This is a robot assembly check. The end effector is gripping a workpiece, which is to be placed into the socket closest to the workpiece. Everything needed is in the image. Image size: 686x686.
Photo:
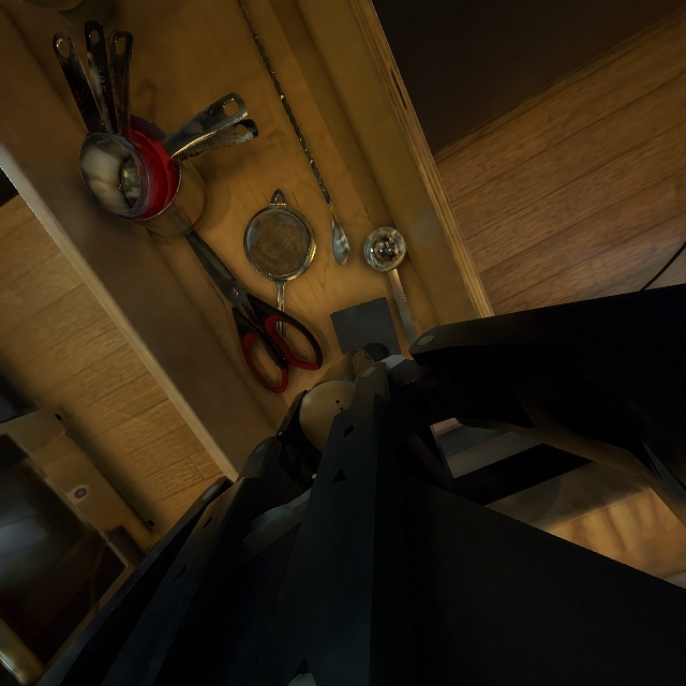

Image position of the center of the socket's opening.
(374, 360)
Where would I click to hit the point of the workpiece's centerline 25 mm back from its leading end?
(351, 381)
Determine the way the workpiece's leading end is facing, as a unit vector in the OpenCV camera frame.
[0.12, -0.09, 0.99]
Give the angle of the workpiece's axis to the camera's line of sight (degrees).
13.5
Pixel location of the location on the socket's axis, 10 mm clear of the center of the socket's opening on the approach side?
(375, 363)
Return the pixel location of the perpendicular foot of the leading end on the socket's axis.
(384, 384)
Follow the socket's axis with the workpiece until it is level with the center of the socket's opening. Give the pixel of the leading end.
(352, 352)
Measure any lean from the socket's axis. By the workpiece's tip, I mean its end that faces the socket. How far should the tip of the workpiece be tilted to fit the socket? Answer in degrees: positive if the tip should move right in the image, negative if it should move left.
-3.7°
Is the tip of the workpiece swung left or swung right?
It's swung right.
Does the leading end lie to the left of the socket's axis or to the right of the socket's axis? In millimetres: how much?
19.8 mm left
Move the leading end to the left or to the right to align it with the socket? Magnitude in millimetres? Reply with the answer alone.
19.8 mm right
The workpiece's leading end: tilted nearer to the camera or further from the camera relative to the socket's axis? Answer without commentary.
Further
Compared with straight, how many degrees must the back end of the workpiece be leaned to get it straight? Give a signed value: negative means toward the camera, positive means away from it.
+7.2°
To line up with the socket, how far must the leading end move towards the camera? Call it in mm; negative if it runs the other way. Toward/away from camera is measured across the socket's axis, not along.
-15.6
